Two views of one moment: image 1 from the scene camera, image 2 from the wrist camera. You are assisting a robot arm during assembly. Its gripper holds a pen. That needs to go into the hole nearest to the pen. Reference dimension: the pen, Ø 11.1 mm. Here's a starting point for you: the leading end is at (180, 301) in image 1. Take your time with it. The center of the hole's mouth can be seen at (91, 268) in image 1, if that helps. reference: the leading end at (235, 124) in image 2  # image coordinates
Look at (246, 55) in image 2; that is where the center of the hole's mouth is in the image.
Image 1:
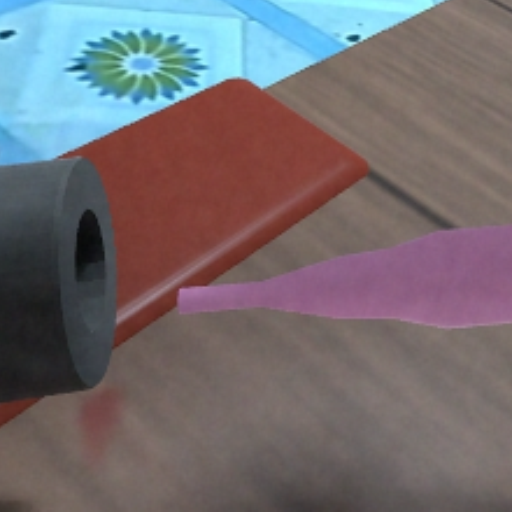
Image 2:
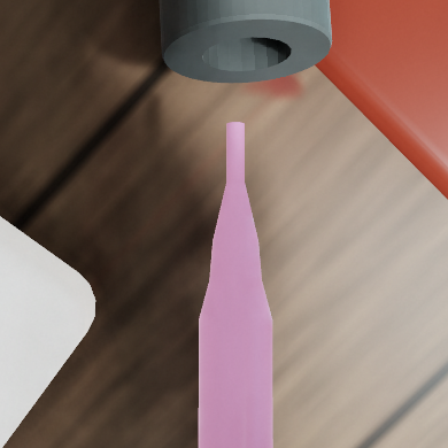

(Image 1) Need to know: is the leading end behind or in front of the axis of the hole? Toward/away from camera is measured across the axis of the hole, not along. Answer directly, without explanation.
Behind

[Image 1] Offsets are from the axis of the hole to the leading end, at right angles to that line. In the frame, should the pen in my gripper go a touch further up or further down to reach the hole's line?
up

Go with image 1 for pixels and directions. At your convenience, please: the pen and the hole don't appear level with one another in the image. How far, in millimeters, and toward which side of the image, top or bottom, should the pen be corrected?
Toward the top, 4.8 mm

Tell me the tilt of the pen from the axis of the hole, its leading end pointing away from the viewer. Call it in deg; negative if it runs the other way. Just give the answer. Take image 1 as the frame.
1

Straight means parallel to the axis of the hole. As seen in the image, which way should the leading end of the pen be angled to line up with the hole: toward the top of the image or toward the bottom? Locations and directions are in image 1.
bottom

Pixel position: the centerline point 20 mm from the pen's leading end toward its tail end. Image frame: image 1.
(357, 285)

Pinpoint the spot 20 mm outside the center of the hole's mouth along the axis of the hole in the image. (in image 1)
(274, 244)

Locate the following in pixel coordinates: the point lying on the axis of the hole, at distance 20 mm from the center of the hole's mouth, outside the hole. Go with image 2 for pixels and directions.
(254, 189)

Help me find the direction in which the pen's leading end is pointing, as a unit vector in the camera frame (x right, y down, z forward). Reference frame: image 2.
[0.00, -1.00, 0.05]

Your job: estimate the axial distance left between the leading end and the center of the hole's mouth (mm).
8.9

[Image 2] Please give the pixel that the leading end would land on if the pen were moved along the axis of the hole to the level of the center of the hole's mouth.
(232, 67)

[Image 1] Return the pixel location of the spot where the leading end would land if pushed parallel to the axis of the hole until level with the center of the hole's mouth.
(98, 312)

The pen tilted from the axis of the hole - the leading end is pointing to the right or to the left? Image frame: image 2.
Right

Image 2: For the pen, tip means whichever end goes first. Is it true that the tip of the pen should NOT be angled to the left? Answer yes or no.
no
